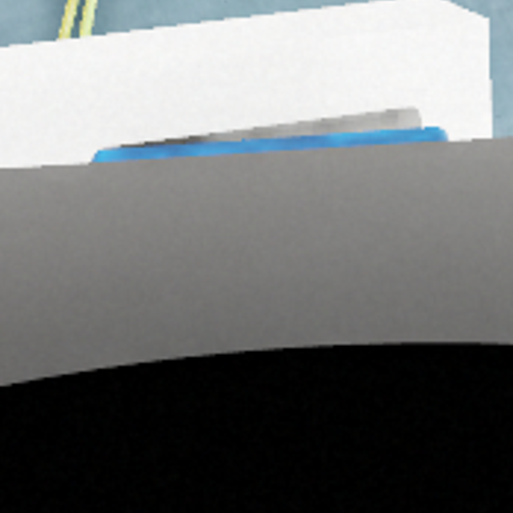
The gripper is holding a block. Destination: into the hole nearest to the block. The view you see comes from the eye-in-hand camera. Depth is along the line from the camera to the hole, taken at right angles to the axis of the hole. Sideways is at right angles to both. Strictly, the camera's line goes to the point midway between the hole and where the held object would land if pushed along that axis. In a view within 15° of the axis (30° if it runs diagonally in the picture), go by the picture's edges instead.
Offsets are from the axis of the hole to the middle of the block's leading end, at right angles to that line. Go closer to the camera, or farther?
Farther.

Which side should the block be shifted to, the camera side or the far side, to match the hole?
The far side, 3 mm.

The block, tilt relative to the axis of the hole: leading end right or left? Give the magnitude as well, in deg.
Right, 12°

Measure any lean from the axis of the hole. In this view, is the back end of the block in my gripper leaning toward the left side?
Yes

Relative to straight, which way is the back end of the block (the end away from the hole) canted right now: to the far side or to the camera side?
Far side

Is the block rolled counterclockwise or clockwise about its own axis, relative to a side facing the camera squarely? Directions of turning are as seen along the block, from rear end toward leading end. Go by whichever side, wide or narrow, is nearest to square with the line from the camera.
Counterclockwise

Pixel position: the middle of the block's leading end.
[280, 288]

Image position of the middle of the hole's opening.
[275, 279]

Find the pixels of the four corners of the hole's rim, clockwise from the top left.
[92, 148], [420, 105], [436, 395], [138, 443]

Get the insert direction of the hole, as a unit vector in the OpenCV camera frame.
[-0.14, -0.30, 0.94]

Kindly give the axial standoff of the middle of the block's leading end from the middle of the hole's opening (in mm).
12 mm

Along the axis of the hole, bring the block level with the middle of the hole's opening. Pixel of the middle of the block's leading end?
[270, 264]
